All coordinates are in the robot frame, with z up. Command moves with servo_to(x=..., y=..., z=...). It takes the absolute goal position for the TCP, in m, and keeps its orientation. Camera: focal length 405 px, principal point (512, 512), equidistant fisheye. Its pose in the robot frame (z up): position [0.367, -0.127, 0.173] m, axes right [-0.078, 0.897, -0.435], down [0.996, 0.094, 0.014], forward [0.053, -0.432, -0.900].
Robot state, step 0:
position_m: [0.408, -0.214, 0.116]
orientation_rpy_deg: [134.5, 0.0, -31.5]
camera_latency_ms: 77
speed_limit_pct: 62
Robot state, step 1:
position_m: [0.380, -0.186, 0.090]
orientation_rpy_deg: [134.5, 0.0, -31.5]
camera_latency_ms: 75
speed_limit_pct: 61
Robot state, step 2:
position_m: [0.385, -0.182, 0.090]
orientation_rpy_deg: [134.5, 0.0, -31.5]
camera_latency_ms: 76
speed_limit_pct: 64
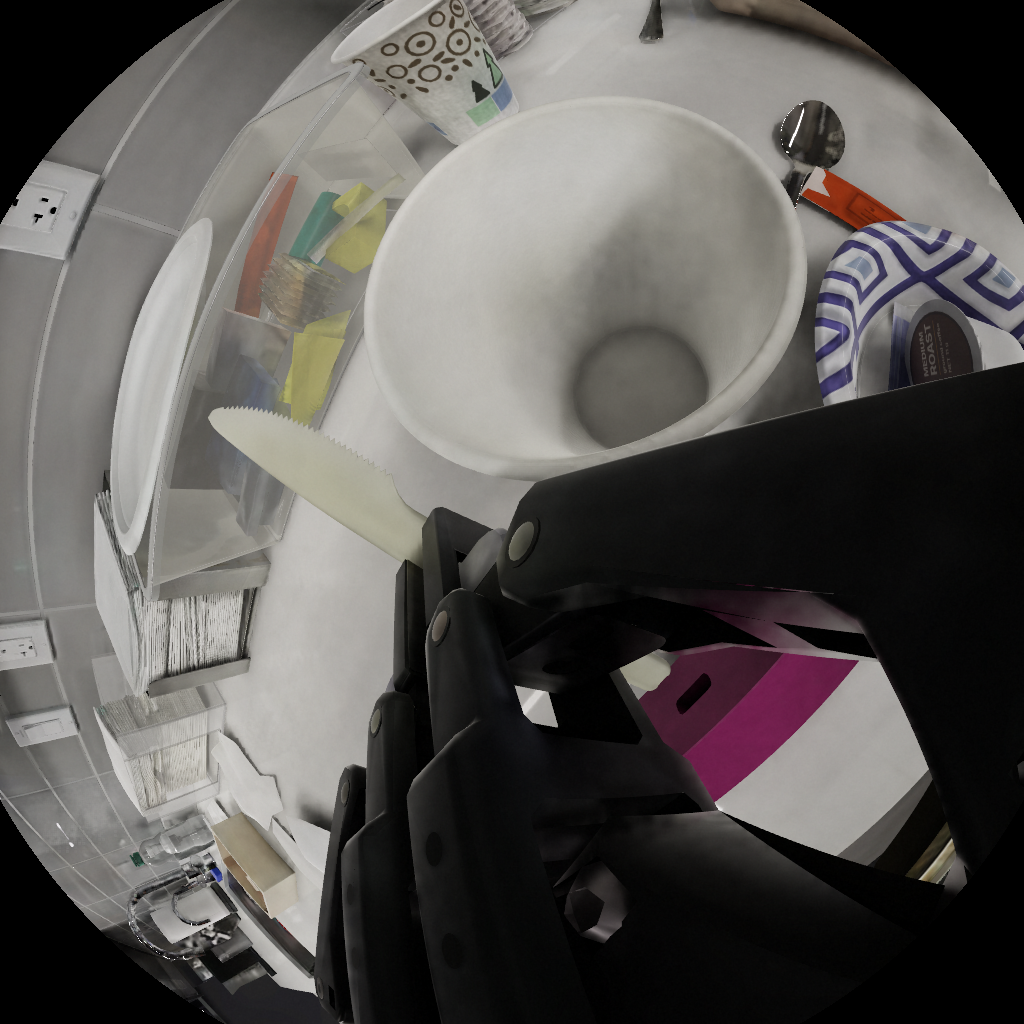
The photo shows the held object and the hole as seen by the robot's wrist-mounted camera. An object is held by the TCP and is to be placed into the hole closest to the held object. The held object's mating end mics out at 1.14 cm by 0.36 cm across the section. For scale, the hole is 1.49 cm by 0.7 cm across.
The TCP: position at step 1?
[0.380, -0.186, 0.090]
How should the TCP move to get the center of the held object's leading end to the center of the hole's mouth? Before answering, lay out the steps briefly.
Now at [0.385, -0.182, 0.090]
Move by [0.008, 0.011, -0.011]
x: 0.385 + 0.008 = 0.393
y: -0.182 + 0.011 = -0.171
z: 0.090 - 0.011 = 0.079
Answer: servo_to(x=0.393, y=-0.171, z=0.079)
